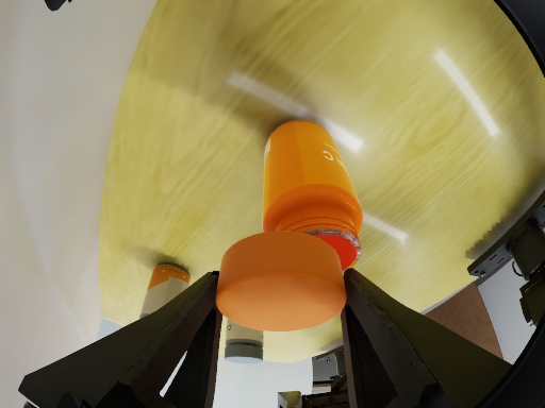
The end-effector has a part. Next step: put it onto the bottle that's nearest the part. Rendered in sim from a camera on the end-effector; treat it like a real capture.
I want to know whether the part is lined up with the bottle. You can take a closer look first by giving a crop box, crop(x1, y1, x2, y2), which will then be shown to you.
crop(150, 78, 480, 408)
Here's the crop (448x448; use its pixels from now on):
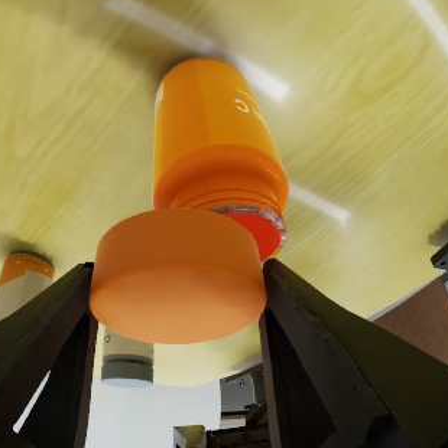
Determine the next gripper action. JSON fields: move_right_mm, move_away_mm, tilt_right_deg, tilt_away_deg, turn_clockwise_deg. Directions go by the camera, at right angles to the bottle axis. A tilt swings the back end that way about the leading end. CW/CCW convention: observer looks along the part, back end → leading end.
{"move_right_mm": 17.0, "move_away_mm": 4.7, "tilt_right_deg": 0, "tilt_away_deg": 3, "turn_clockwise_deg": 0}
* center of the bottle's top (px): [229, 246]
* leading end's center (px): [177, 262]
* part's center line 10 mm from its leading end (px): [177, 290]
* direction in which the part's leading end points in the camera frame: [0.01, -0.64, 0.77]
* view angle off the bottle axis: 56 deg
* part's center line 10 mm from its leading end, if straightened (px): [178, 290]
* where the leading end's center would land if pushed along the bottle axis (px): [176, 243]
